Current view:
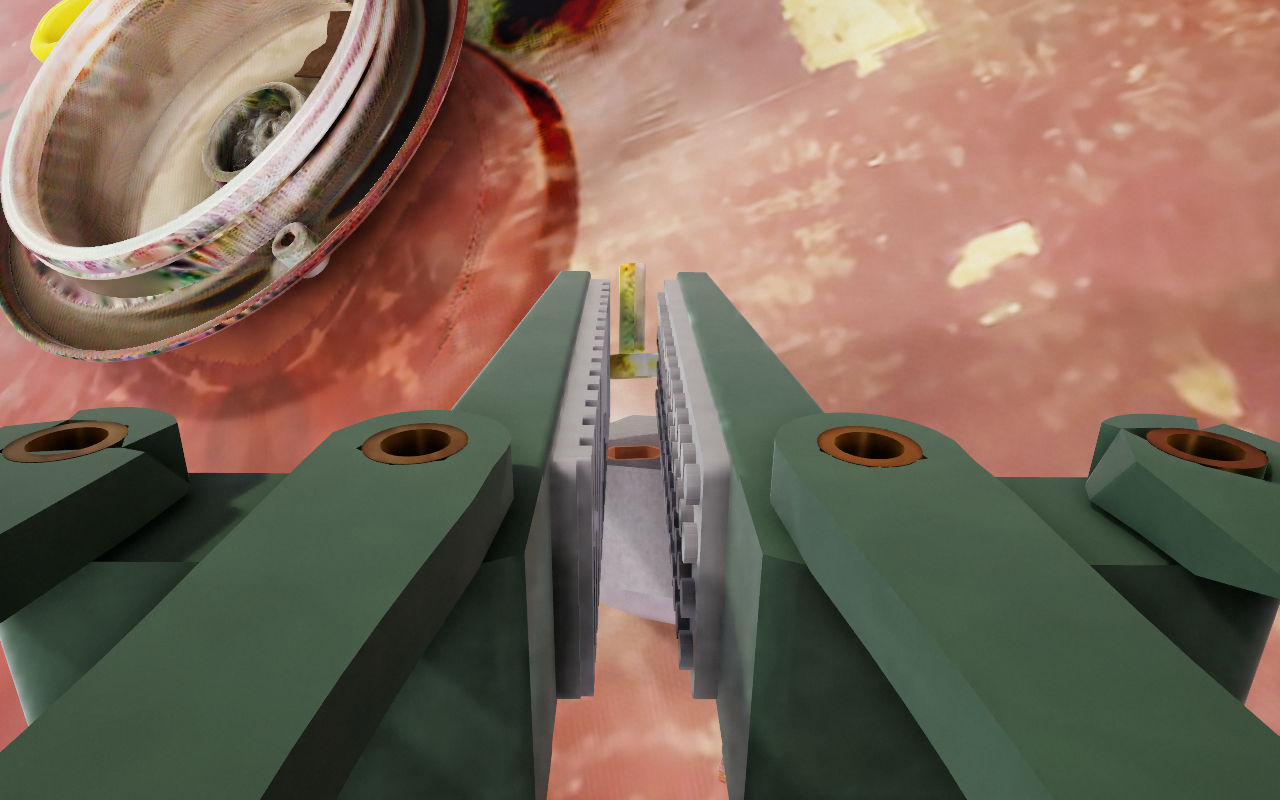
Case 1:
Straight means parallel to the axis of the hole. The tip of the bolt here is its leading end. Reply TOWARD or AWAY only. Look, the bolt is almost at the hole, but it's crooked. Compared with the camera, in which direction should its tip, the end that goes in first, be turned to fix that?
AWAY
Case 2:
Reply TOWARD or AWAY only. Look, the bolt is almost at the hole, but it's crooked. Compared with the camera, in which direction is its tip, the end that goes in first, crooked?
TOWARD
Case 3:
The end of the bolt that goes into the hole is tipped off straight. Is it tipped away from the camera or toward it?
toward
